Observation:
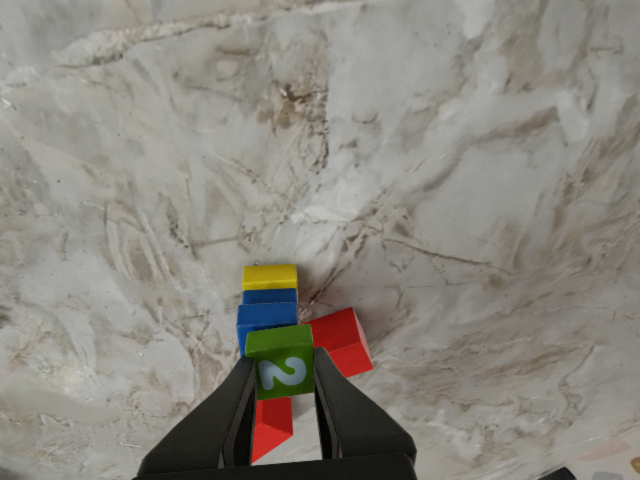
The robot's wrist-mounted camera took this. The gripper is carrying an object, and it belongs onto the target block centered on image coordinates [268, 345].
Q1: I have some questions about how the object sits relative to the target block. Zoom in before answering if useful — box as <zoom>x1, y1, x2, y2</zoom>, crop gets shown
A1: <zoom>180, 290, 330, 440</zoom>
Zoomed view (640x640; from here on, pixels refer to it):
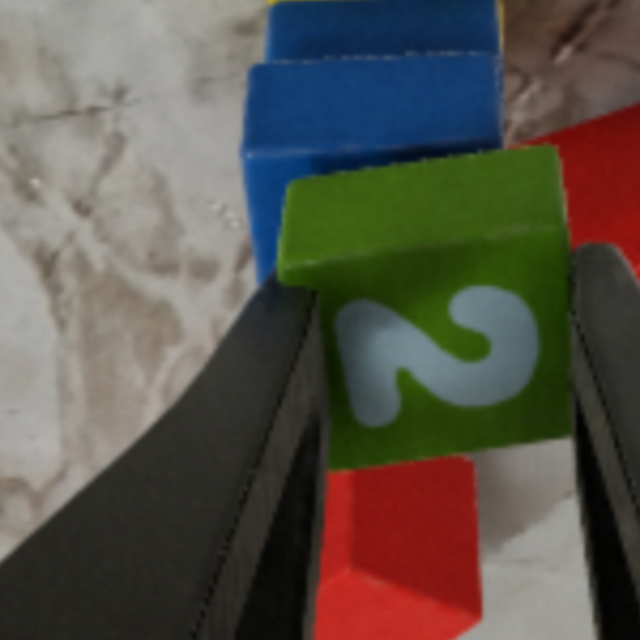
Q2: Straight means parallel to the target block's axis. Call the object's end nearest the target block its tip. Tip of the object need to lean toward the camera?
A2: Yes
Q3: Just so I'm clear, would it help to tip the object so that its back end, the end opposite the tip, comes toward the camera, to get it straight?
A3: No
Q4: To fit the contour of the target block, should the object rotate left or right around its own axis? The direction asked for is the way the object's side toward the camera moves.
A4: Right
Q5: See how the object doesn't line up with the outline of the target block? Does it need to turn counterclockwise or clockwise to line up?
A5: clockwise
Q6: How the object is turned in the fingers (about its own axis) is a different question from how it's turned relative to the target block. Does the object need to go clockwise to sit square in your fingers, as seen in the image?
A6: Yes
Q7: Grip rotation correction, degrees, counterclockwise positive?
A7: -6°
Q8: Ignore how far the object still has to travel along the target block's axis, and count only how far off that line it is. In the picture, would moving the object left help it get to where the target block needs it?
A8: Yes
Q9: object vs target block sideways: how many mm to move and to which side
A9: 6.9 mm, left
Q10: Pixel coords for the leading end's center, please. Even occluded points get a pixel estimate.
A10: [440, 262]
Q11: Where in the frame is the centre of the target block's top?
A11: [376, 235]
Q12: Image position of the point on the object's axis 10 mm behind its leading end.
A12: [440, 327]
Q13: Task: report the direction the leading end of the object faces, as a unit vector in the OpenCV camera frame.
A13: [-0.09, -0.40, 0.91]
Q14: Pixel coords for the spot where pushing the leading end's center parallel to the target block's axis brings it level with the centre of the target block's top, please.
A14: [439, 228]
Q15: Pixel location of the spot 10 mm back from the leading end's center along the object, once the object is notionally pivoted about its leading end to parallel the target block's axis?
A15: [443, 340]
